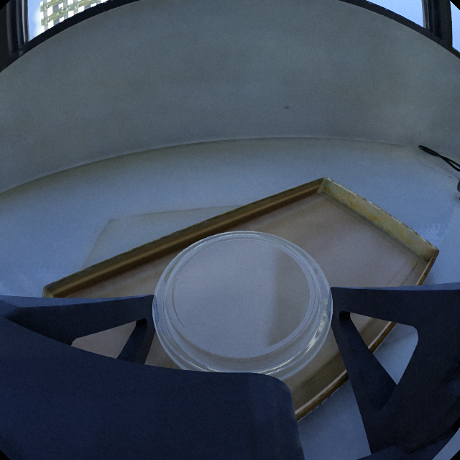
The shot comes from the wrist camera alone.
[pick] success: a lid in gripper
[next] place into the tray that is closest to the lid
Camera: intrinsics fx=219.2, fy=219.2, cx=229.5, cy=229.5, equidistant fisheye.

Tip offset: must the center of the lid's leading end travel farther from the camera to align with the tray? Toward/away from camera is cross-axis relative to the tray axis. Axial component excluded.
Yes
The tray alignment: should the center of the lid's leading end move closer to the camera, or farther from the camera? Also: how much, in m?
Farther, 0.0149 m
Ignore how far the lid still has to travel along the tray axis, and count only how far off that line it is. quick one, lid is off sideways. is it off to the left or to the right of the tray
to the left
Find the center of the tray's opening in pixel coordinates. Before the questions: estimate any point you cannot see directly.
[259, 283]
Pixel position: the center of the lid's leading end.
[242, 298]
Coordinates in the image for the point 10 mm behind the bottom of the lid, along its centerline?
[242, 286]
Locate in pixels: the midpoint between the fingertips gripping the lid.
[242, 306]
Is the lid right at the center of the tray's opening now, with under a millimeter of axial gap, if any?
No
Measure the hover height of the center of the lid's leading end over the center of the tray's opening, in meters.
0.0078 m
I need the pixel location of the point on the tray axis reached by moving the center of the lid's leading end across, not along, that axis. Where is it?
[260, 274]
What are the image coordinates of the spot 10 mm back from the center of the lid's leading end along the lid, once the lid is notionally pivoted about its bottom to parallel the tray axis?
[241, 286]
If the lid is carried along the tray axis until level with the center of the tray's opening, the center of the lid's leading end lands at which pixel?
[242, 306]
